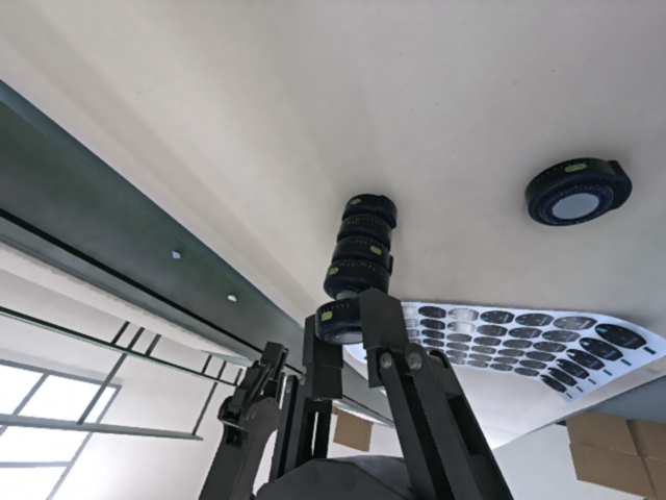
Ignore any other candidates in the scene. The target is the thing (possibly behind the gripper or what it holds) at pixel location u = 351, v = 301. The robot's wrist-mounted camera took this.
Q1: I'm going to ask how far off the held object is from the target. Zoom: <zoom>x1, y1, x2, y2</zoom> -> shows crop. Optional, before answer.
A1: <zoom>270, 250, 390, 370</zoom>
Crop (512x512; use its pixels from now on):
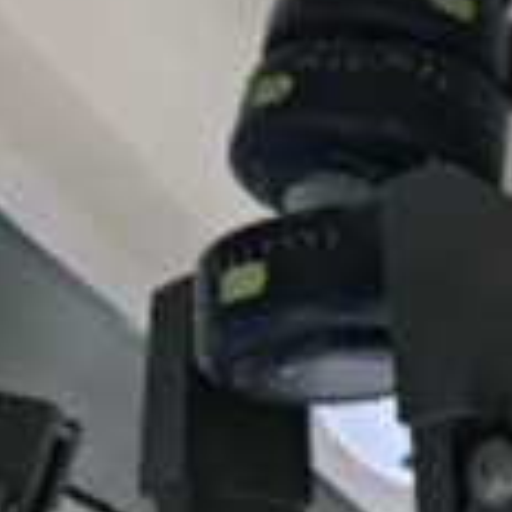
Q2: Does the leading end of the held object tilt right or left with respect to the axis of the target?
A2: left
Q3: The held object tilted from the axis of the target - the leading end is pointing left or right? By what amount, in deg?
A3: left, 16°
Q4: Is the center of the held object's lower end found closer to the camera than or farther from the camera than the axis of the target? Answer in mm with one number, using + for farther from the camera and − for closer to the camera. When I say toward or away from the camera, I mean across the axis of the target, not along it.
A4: -1.6
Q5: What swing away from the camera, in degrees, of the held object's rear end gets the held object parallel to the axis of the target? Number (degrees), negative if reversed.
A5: 0
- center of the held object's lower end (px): (340, 257)
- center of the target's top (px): (347, 219)
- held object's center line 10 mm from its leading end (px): (349, 355)
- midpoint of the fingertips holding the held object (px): (342, 282)
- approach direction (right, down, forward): [0.23, -0.80, 0.55]
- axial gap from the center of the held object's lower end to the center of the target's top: 5.1 mm
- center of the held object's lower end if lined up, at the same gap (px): (338, 263)
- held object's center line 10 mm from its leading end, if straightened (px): (321, 352)
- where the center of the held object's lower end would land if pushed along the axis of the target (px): (349, 213)
